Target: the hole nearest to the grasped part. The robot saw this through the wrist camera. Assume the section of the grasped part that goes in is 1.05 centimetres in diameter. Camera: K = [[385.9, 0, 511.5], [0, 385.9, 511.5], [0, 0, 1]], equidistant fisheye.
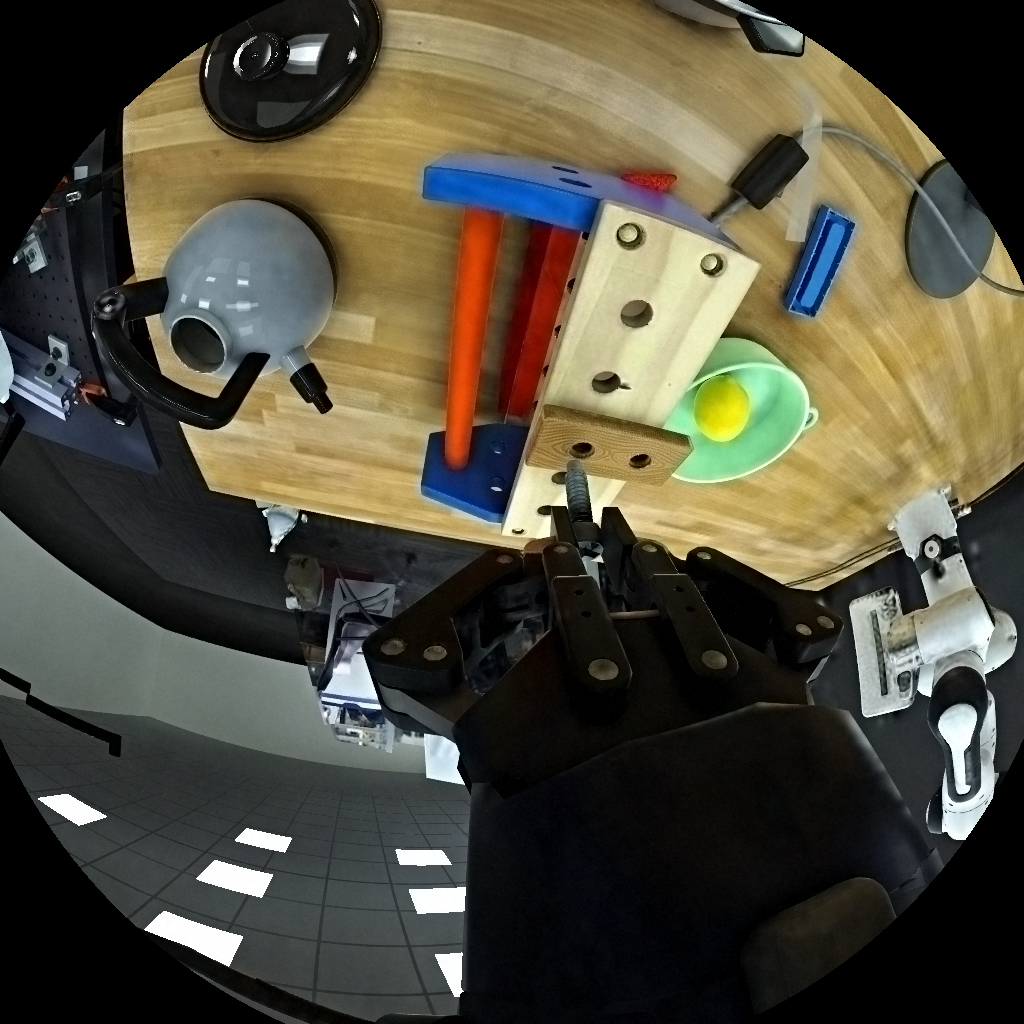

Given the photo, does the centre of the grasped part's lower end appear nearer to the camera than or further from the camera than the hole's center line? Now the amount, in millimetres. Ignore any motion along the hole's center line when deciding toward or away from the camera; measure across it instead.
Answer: nearer, 2.1 mm
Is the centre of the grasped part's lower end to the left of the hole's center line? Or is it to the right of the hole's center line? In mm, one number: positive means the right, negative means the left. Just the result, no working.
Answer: -5.1
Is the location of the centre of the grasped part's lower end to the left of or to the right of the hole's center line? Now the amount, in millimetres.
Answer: left, 5.1 mm
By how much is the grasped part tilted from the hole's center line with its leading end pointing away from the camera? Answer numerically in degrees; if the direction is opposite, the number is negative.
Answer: 6
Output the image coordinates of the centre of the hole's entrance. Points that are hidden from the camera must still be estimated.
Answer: (582, 451)
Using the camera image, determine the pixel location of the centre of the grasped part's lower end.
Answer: (574, 464)
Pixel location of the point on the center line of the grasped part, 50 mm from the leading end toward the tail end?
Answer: (583, 547)
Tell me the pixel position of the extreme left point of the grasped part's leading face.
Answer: (566, 466)
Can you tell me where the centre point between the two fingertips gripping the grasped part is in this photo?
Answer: (583, 527)
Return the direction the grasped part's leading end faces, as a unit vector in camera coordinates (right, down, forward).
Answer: [0.01, -0.80, 0.60]
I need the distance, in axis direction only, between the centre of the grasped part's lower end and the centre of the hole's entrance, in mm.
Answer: 10.3 mm
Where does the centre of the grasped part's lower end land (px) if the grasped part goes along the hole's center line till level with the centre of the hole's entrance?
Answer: (572, 449)
